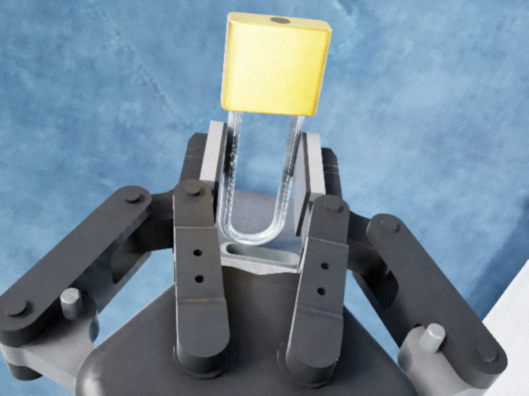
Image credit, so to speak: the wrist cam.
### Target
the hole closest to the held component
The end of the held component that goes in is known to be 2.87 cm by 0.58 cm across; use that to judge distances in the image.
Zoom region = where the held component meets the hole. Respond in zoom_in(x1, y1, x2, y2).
zoom_in(110, 30, 400, 320)
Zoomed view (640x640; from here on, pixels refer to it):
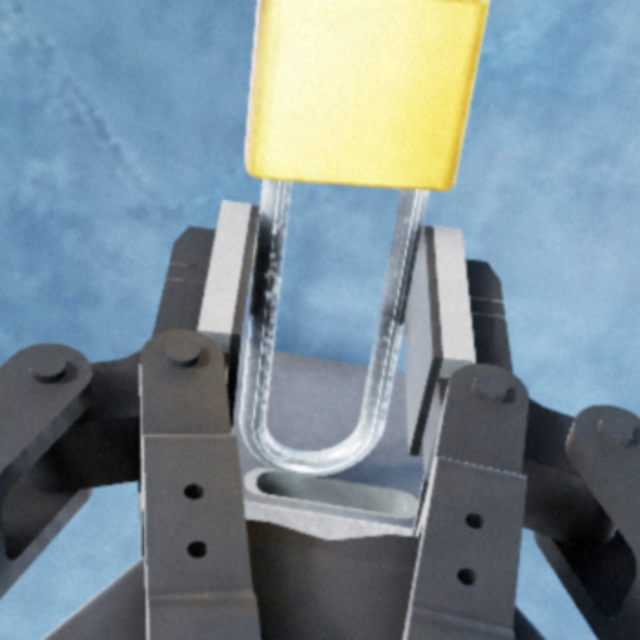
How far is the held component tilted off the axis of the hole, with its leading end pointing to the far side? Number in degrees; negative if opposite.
0
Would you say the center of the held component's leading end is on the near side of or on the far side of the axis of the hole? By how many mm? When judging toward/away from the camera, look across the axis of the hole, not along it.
Far side, 2 mm
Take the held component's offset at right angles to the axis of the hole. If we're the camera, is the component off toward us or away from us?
away from us
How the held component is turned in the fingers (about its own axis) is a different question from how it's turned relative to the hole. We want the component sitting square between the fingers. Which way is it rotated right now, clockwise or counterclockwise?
Right now it's rotated counterclockwise, by 6°.
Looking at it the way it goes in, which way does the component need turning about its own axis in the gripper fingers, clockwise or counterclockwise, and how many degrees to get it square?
6° clockwise
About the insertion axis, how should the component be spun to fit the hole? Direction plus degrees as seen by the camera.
CW 11°
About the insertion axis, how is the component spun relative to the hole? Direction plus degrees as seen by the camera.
CCW 11°
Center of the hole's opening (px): (331, 492)
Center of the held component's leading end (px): (305, 474)
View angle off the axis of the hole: 50 deg
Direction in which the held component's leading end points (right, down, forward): [-0.12, 0.83, 0.55]
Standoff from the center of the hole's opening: 2 mm
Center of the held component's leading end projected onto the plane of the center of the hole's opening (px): (304, 481)
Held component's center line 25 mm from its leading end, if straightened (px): (320, 372)
